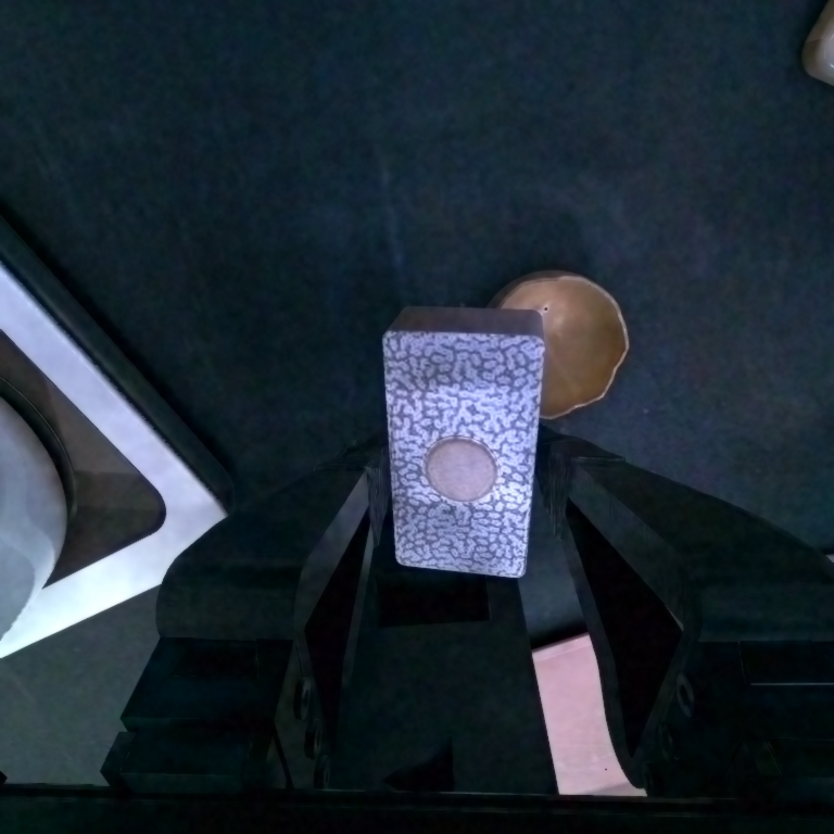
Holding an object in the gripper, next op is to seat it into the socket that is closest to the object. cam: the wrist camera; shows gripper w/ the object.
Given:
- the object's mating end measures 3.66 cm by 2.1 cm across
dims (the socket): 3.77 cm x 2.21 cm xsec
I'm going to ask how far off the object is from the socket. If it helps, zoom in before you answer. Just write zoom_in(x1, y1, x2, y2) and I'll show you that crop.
zoom_in(240, 190, 690, 640)
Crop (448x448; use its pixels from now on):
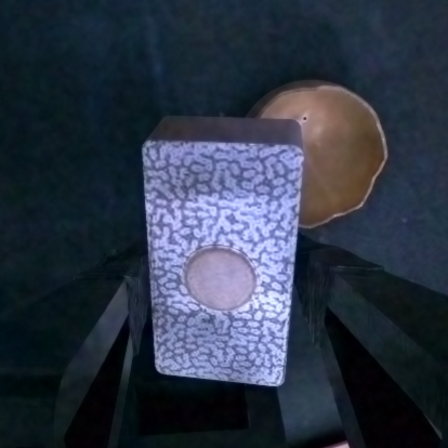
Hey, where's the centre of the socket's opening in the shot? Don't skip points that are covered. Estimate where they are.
(188, 404)
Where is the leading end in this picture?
(221, 356)
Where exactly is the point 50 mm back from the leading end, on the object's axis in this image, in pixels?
(225, 206)
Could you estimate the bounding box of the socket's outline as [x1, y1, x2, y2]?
[127, 375, 251, 436]
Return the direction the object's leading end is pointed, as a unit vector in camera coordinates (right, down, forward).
[0.02, 0.88, 0.47]
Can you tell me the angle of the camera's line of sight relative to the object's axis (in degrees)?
48°
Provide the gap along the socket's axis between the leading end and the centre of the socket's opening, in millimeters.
20 mm
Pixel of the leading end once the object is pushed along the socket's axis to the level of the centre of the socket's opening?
(226, 404)
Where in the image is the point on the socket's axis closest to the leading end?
(181, 357)
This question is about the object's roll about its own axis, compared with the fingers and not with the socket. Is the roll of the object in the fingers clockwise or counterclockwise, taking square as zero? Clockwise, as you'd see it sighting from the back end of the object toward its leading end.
clockwise
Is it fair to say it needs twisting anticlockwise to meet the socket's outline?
Yes
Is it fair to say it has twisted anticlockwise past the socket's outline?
No
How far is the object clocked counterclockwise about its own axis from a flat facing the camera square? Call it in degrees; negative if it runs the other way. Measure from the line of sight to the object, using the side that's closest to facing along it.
-5
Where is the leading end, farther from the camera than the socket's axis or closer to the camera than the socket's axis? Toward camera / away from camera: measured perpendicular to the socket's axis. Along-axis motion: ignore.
closer
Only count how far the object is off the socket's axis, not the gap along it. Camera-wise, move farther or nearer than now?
Farther
